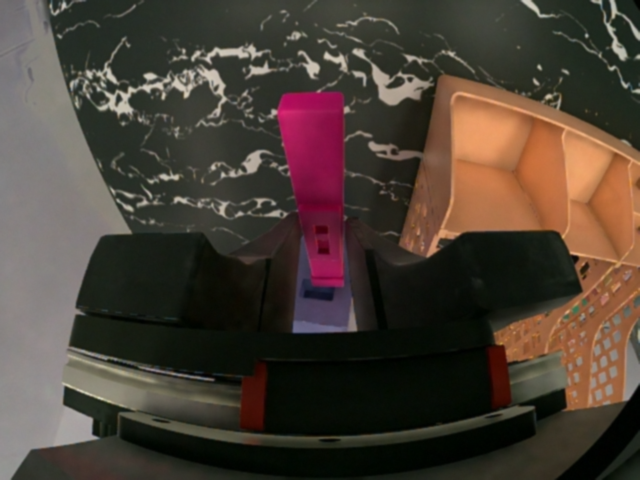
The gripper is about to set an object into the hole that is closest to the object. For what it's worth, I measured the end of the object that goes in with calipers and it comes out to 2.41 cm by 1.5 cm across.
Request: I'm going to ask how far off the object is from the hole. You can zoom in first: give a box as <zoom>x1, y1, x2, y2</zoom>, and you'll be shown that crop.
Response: <zoom>240, 180, 400, 340</zoom>
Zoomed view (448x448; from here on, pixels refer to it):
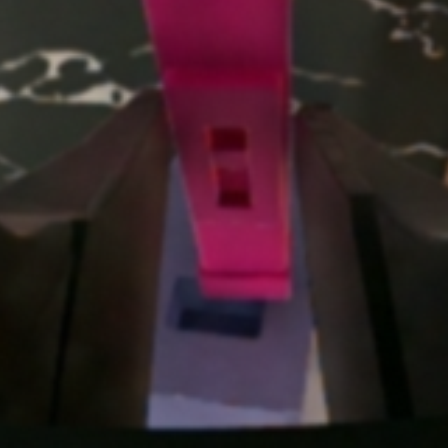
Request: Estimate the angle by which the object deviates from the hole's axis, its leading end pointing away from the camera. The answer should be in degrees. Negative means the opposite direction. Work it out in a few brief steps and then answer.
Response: If it were straight, the object would be seen about 35° from end-on
It's seen about 22° from end-on
Its rear end leans 35 - 22 = 13° towards the camera, so its leading end points away from the camera
Final answer: 13
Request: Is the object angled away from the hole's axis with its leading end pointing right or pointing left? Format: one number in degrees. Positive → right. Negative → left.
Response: 1
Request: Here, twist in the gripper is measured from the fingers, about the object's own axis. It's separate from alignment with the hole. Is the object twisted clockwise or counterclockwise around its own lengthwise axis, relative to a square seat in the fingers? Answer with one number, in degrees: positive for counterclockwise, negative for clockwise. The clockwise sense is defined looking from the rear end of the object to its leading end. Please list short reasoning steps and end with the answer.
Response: Across its leading end, its midline runs from (204, 273) to (290, 276)
Square in the fingers, that would run from (204, 276) to (290, 273)
So it's rolled about 4° clockwise
Final answer: -4
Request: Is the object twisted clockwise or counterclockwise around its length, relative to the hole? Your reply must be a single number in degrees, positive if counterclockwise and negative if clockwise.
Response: 6
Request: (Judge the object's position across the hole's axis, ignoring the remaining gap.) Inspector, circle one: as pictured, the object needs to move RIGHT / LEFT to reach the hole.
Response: Left
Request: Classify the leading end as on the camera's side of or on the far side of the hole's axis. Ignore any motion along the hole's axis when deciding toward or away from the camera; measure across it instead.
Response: Far side
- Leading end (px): (247, 275)
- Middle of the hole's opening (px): (216, 306)
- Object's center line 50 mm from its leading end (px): (240, 190)
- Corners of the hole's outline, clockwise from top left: (176, 275), (268, 286), (259, 339), (163, 327)
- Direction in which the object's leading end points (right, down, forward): [0.06, 0.50, 0.87]
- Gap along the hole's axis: 8.6 mm
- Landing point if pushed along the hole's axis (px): (248, 292)
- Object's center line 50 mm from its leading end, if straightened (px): (241, 149)
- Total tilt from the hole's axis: 13°
